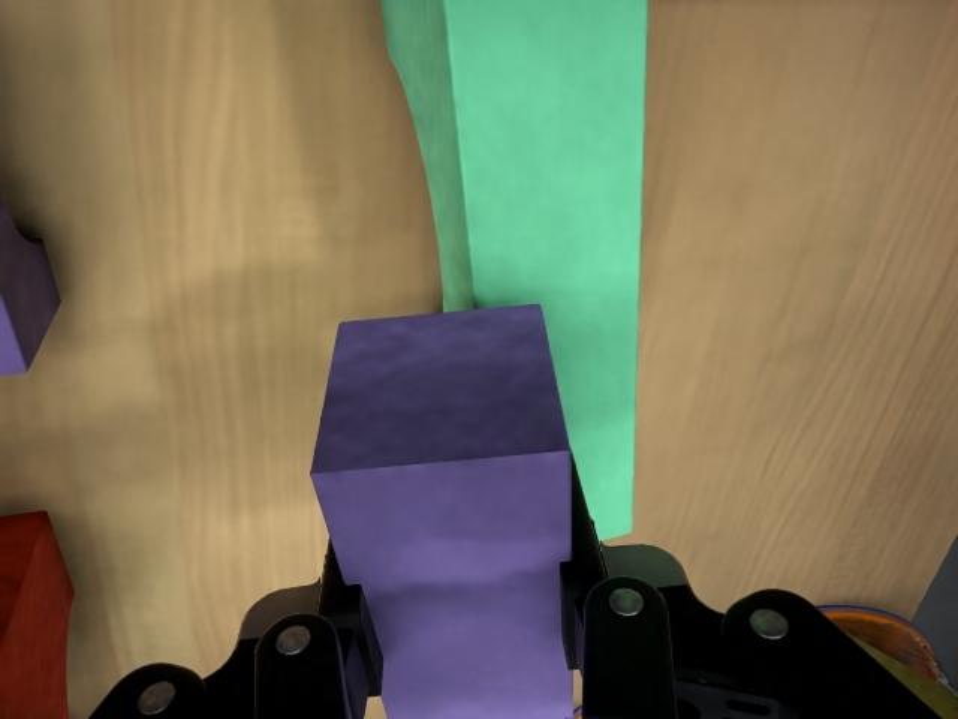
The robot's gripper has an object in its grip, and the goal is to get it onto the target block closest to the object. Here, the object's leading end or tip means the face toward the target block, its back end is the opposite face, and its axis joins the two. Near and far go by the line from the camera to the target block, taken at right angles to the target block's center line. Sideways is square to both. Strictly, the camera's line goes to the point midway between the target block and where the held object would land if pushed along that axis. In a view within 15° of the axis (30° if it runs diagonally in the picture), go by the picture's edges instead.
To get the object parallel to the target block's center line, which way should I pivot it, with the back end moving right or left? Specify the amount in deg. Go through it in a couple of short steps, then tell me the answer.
Leading end at (459, 459)
30 mm back along its center line: (463, 580)
If it were straight, that would be at (500, 563)
The difference has a component of 41.6 px left
At about 5.64 px/mm, that's 41.6 / 5.64 = 7.4 mm
Its back end leans asin(7.4 / 30) = 14° that way, so its leading end points right
Answer: Right, 14°

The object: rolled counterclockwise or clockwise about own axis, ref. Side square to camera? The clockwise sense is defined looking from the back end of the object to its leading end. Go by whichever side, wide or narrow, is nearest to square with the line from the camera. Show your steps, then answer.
Across its leading end, its midline runs from (372, 467) to (547, 451)
Square to the camera, that would run from (371, 462) to (547, 456)
So it's rolled about 4° counterclockwise
Answer: Counterclockwise

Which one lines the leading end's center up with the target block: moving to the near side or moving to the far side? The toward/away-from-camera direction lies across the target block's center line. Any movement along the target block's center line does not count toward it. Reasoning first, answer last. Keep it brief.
Leading end at (459, 459), target block at (560, 296)
Gap along the axis ≈ 10.2 mm
Pushed straight on, it lands at (448, 431)
Its miss has a component of 61.8 px to the far side
Scale that way ≈ 3.81 px/mm
Offset = 61.8 / 3.81 = 16.2 mm
Answer: Near side

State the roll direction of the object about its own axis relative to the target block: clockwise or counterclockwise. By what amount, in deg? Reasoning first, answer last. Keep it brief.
Across its leading end, its midline runs from (372, 467) to (547, 451)
Matched to the target block, that would run from (372, 467) to (547, 452)
So it's rolled about 1° counterclockwise
Answer: Counterclockwise, 1°

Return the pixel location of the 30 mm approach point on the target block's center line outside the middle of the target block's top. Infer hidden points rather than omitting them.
(620, 369)
